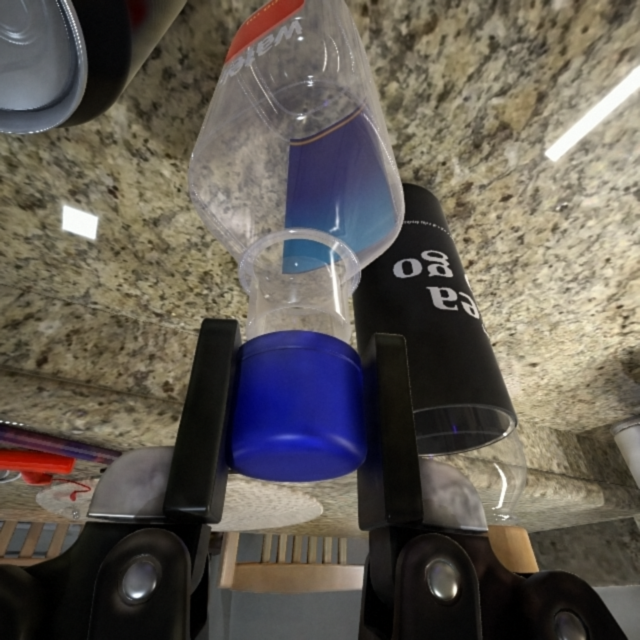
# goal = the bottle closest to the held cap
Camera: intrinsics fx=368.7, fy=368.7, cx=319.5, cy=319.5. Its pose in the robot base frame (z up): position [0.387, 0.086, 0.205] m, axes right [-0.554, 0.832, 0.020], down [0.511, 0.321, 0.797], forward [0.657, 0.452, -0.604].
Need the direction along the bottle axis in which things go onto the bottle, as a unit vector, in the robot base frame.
[0.00, 0.00, -1.00]
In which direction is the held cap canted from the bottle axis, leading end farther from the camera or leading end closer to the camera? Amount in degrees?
0°
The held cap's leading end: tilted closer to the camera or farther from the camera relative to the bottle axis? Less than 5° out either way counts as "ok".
ok
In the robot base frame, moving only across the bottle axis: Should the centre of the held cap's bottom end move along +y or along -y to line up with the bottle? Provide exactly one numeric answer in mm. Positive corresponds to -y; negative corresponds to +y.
2.1
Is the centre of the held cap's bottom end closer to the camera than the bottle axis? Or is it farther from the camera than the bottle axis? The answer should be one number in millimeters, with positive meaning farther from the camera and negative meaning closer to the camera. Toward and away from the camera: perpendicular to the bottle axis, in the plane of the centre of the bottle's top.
4.5
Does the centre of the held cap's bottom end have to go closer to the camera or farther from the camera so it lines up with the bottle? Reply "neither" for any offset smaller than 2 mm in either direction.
Closer
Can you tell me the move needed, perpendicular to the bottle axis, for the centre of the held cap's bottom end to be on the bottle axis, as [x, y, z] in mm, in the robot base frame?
[-3.9, -2.1, 0.0]
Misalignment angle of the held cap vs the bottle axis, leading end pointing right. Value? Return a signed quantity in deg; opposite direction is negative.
0
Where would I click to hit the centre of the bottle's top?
(298, 335)
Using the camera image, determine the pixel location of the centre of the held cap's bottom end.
(297, 366)
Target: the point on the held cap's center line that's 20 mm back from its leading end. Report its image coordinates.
(294, 450)
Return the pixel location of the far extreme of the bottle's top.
(298, 362)
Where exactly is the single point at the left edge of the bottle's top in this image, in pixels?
(244, 334)
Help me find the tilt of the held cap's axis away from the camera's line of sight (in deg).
60°
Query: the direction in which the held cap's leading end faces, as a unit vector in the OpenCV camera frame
[-0.01, -0.80, 0.60]
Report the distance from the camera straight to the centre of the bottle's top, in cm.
8.9 cm
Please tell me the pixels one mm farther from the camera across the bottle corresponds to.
2.4
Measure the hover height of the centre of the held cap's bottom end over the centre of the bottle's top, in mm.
5.9 mm
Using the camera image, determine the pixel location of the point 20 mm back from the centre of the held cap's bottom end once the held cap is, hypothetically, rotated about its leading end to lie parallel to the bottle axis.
(295, 450)
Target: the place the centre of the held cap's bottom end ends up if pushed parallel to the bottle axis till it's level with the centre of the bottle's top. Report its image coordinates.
(297, 345)
